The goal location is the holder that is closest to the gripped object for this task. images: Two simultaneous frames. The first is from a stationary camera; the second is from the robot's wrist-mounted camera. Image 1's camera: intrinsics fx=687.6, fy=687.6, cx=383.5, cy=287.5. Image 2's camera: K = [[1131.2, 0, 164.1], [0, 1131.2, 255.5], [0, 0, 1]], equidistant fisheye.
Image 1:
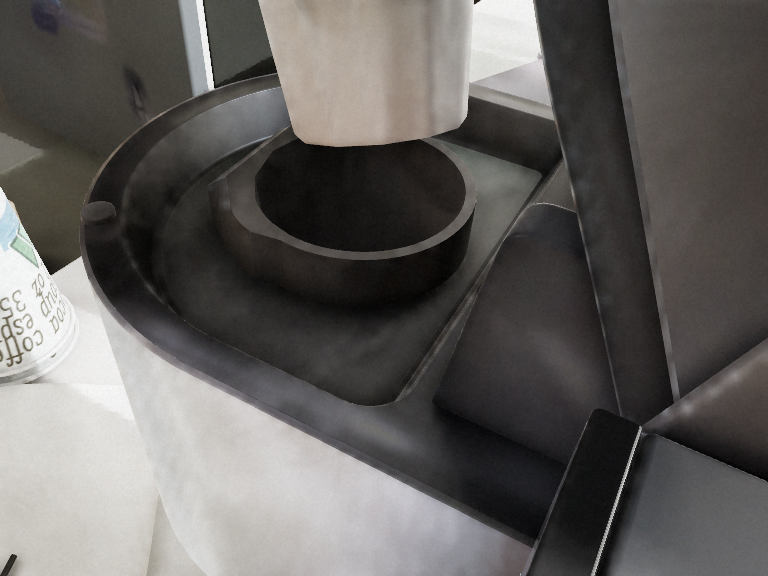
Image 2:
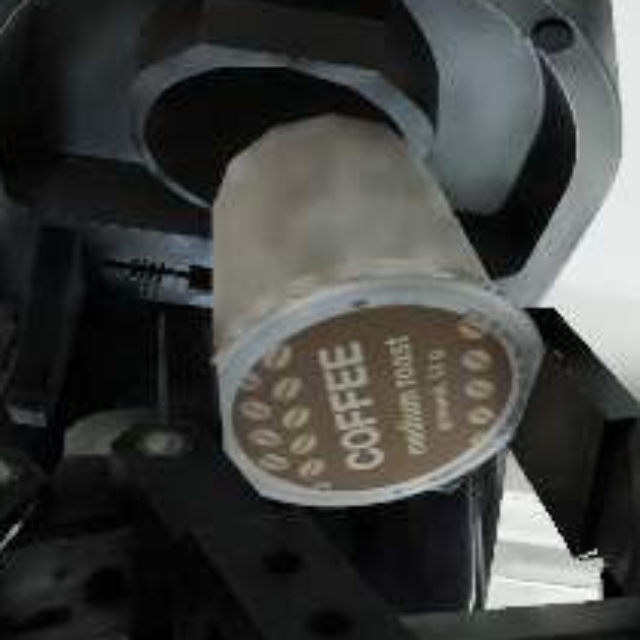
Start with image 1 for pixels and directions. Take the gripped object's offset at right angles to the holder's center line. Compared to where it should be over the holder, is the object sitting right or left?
right

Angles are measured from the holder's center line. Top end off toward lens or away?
away

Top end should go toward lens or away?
toward

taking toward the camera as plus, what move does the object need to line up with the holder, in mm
+8.0 mm

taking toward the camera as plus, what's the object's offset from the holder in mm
-8.0 mm

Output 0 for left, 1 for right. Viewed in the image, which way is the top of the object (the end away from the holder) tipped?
0

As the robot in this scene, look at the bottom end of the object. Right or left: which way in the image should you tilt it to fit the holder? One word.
left
